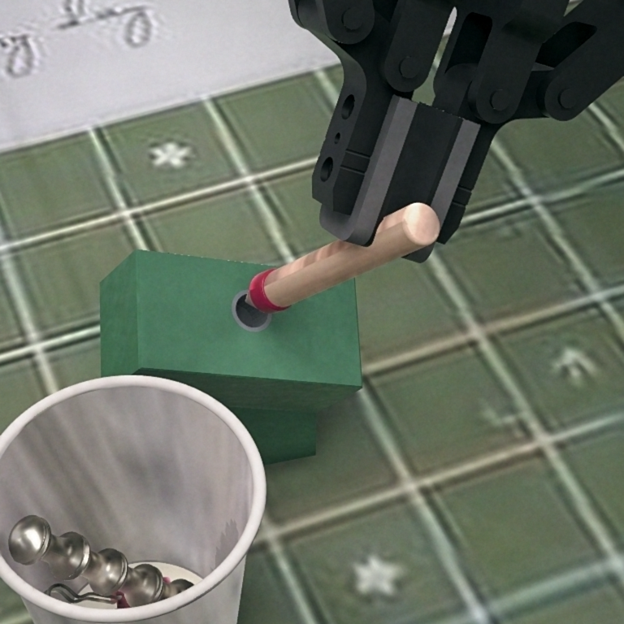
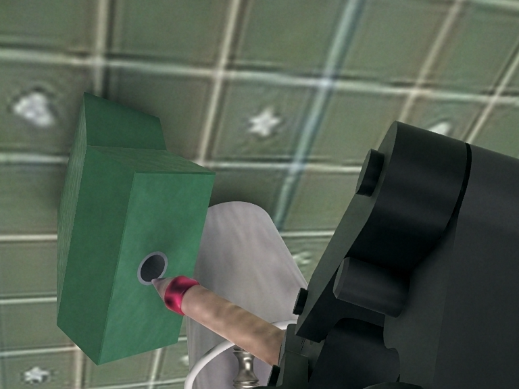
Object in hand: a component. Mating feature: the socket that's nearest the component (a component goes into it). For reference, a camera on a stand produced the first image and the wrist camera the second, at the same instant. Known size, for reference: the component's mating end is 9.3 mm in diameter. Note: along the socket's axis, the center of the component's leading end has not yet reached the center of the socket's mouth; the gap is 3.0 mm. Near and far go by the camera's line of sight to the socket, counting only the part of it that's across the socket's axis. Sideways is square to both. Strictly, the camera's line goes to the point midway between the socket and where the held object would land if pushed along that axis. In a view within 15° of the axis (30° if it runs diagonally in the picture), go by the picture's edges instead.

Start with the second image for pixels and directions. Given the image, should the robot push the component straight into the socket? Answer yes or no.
No. Swing the component's back end 5° down in the image and 4° towards the camera, pivoting on its leading end. Shift the component 3 mm up in the image. Then guide it straight in.
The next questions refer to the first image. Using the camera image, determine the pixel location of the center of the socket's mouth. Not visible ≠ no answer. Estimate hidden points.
(251, 310)
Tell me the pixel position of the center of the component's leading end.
(246, 301)
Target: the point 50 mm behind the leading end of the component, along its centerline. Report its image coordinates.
(334, 263)
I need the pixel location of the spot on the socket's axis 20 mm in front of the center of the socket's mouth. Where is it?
(282, 288)
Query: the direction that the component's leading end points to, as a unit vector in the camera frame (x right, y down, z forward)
[-0.49, 0.19, 0.85]
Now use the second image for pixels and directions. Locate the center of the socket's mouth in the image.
(152, 268)
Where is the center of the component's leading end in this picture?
(152, 280)
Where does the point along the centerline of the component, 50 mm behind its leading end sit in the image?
(266, 342)
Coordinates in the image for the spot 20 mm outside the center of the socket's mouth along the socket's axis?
(188, 293)
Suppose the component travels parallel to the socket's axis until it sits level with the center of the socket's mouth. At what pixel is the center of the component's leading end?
(147, 276)
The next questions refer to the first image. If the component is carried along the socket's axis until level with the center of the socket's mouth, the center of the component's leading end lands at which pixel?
(242, 304)
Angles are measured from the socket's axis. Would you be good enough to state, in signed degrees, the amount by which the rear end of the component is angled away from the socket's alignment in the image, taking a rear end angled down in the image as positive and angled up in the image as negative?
+6°
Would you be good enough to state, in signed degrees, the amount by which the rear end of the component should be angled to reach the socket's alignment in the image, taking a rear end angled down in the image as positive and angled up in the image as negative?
-6°
